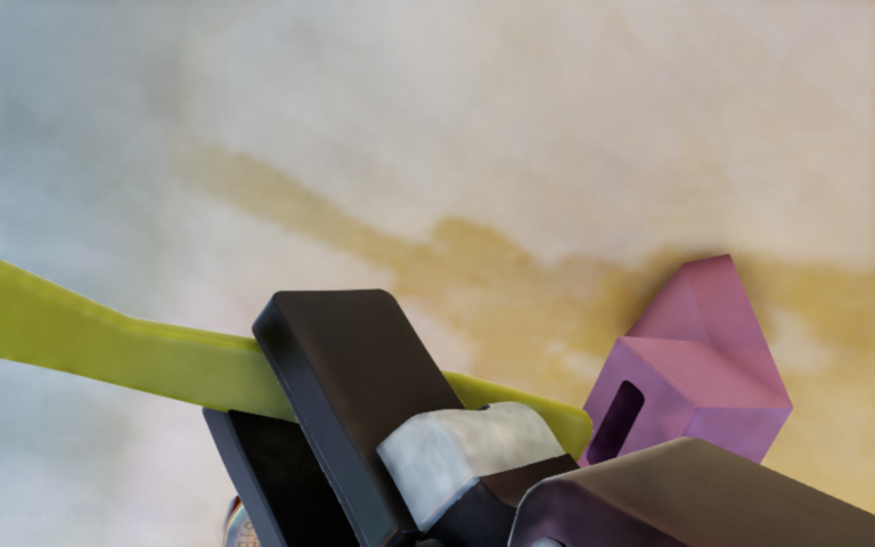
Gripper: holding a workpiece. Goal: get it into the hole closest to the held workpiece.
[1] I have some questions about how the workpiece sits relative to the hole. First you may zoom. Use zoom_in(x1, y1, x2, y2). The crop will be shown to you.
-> zoom_in(530, 287, 790, 547)
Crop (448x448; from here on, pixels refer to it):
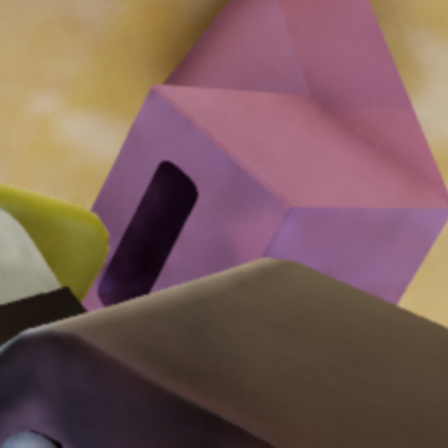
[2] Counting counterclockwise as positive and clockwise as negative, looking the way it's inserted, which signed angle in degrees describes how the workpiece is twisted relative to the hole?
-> 2°
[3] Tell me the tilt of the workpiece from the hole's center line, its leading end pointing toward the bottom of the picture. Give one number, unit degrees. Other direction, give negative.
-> 11
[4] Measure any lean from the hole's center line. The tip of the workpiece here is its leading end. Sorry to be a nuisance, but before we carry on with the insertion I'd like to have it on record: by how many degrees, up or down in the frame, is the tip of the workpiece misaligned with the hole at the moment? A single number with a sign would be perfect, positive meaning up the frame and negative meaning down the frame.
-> -11°
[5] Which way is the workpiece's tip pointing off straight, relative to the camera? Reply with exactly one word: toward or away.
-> toward
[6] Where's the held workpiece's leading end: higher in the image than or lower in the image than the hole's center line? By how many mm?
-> 3 mm lower
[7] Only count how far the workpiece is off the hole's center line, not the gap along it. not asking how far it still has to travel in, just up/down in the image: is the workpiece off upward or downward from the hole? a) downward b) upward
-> a
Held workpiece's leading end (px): (89, 277)
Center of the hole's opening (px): (146, 244)
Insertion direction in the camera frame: [0.83, 0.09, 0.55]
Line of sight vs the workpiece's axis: 49 degrees
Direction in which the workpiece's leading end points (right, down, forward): [0.84, 0.27, 0.47]
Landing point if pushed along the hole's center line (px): (164, 275)
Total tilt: 11 degrees
